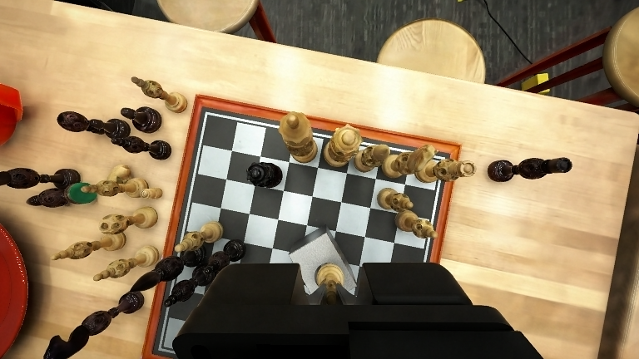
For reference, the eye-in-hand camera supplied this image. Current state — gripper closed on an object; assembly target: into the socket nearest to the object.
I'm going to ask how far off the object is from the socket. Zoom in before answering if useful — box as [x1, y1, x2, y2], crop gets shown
[270, 229, 400, 359]
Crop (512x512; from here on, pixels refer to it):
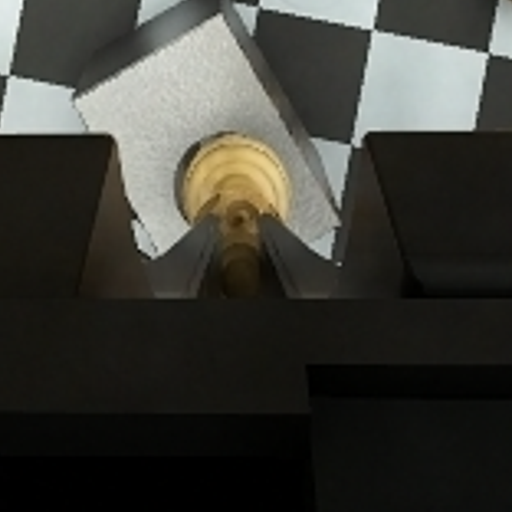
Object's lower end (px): (236, 193)
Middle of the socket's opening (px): (226, 187)
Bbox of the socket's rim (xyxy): [173, 132, 280, 242]
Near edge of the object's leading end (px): (232, 134)
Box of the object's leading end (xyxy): [182, 134, 290, 253]
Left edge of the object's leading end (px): (181, 196)
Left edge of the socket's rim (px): (172, 190)
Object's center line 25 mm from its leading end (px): (237, 219)
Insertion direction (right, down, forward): [0.02, 0.02, 1.00]
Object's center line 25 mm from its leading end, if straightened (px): (240, 245)
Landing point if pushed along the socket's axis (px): (234, 172)
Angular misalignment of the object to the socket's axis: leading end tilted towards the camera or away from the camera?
Away
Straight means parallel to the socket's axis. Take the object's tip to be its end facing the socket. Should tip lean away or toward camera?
toward
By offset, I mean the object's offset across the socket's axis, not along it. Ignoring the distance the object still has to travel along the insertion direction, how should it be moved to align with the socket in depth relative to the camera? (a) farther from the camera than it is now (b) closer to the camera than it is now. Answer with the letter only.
a
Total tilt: 13 degrees
